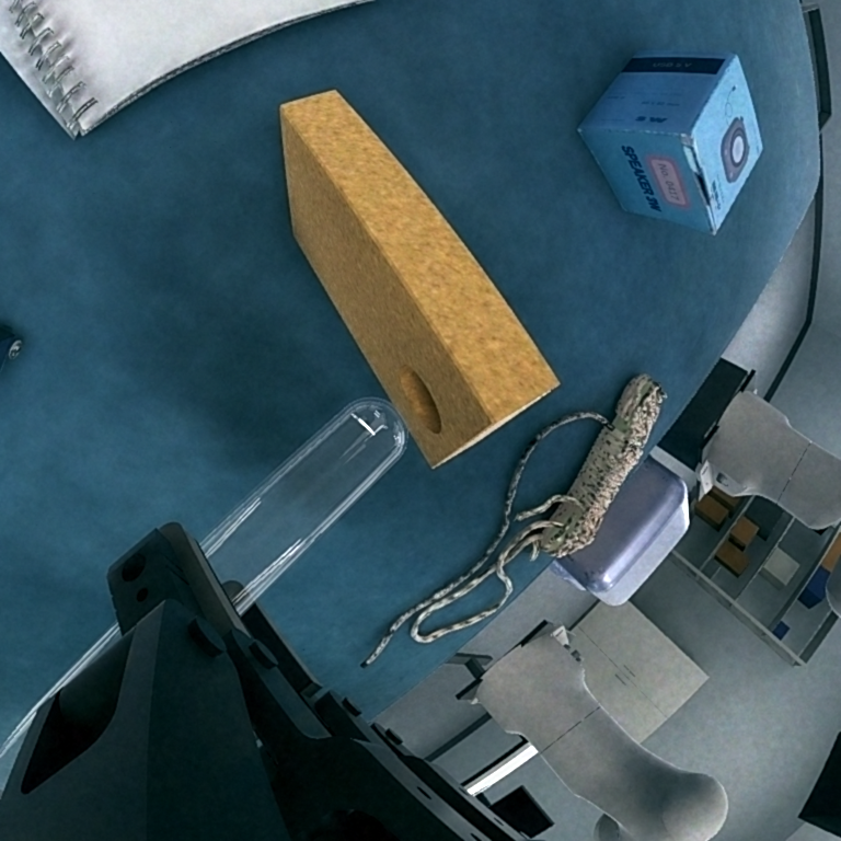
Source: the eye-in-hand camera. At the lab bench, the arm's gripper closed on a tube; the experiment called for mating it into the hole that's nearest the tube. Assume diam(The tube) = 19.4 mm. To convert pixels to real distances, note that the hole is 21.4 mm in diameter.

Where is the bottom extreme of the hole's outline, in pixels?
(438, 434)

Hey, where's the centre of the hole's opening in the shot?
(419, 399)

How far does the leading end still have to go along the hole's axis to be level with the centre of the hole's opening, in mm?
7.1 mm

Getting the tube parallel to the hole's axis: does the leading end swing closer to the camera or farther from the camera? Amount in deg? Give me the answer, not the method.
Closer, 14°

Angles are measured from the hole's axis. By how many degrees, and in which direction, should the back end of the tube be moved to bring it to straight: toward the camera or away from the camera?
14°, away from the camera

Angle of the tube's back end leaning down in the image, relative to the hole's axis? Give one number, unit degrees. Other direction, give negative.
13

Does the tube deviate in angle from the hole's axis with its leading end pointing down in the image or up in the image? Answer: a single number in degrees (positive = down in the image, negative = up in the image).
-13

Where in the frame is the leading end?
(395, 411)

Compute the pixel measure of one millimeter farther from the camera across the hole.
1.1

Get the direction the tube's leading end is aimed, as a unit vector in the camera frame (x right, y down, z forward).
[0.63, -0.62, 0.47]

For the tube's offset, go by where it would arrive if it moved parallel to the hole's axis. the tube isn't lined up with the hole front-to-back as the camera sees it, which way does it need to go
forward, toward the camera

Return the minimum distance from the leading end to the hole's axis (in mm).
1.8 mm
